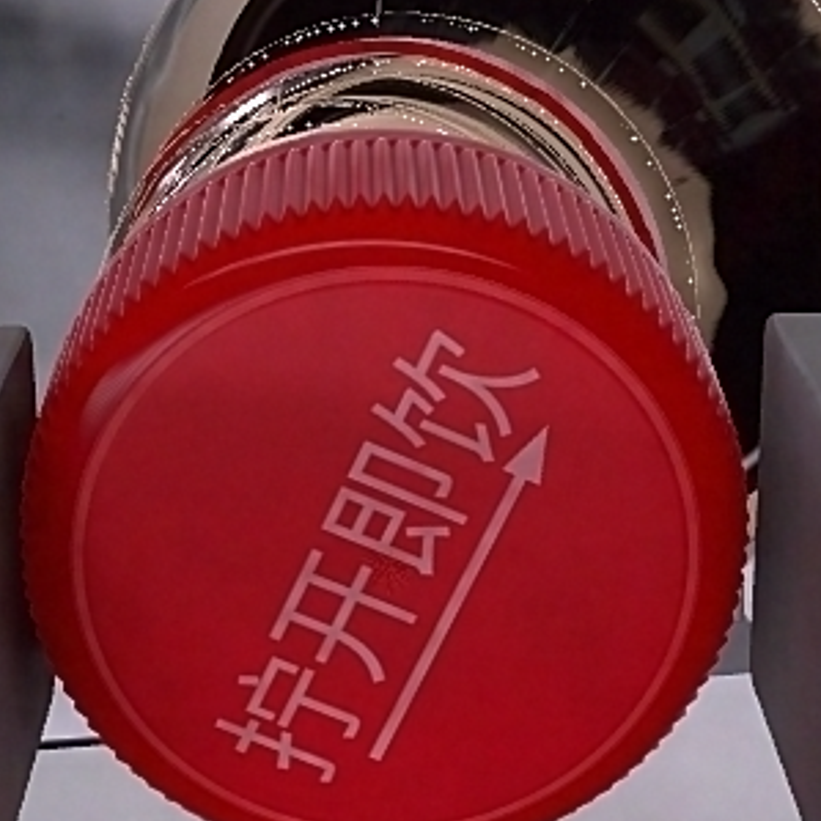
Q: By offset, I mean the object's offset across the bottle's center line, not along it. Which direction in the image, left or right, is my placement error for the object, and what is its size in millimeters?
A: Right, 3.2 mm
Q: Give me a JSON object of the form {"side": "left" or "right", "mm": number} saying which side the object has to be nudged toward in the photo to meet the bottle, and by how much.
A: {"side": "left", "mm": 3.2}
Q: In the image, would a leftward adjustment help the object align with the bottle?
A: Yes
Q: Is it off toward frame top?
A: No
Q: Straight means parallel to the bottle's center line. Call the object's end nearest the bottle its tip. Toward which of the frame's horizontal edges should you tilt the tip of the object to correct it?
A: Toward the bottom edge
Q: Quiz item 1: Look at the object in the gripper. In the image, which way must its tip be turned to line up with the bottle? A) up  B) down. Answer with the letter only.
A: B
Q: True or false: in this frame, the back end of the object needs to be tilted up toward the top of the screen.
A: True
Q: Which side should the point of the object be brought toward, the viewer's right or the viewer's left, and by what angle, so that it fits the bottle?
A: The viewer's right, 12°
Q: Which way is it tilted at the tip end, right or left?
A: left
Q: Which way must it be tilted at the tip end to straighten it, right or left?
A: right
